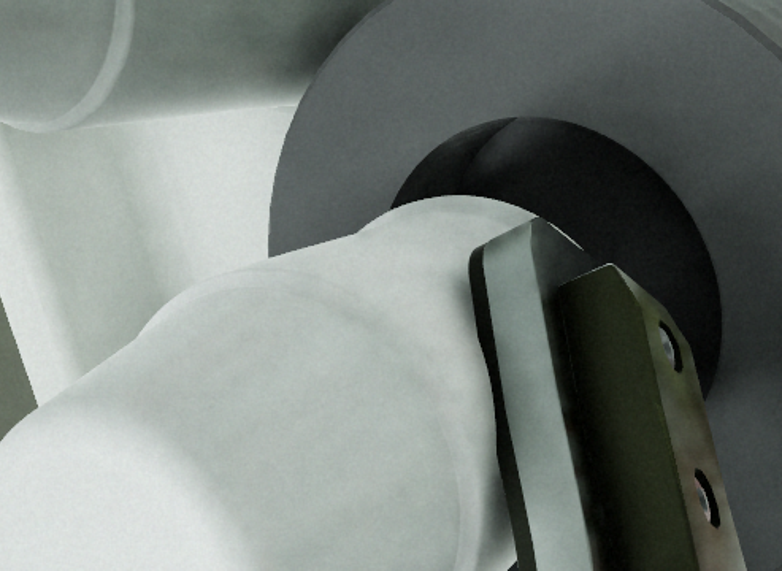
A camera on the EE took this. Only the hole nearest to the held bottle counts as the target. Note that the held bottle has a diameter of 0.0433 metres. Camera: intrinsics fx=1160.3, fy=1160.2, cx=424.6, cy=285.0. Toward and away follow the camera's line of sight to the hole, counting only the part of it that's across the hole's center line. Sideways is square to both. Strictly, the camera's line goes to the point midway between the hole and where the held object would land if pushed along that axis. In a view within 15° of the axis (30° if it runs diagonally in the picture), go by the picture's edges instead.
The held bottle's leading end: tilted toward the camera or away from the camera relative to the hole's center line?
away
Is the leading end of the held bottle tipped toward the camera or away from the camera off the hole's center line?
away
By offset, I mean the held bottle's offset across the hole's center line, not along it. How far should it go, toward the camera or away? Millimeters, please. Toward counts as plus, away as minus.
+10.0 mm
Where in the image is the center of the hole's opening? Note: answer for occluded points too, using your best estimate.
(535, 306)
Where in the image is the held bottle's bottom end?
(467, 370)
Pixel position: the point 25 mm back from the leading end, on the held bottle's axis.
(376, 425)
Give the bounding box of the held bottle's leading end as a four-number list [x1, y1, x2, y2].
[314, 195, 640, 538]
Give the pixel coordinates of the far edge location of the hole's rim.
(408, 385)
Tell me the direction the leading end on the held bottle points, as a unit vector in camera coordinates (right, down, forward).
[0.41, -0.16, 0.90]
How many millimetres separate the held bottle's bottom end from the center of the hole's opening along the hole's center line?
5.0 mm
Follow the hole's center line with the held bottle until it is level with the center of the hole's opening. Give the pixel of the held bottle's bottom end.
(487, 358)
